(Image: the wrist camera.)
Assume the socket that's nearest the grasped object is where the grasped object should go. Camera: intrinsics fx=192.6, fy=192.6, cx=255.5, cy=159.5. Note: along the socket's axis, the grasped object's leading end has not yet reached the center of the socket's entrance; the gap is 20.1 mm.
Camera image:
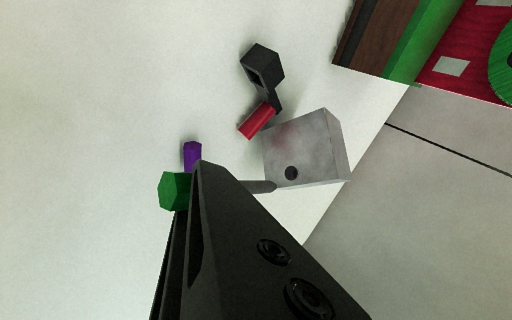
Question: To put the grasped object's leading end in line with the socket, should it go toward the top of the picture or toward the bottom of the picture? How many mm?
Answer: up, 10.0 mm

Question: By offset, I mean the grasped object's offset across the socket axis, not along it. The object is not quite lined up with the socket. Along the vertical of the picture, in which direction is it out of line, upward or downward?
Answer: Downward

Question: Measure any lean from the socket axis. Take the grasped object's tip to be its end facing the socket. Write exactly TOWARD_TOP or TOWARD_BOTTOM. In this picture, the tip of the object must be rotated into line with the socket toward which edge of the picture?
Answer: TOWARD_BOTTOM

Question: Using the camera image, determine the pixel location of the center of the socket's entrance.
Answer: x=290, y=173

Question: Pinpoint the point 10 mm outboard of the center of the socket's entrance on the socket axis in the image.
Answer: x=283, y=172

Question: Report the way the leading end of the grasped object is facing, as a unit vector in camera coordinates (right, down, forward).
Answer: [0.64, 0.08, 0.77]

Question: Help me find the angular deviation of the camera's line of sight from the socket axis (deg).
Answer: 29°

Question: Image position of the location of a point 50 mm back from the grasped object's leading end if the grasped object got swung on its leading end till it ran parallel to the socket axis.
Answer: x=212, y=185

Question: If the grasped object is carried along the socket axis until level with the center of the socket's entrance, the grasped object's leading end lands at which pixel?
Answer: x=289, y=186
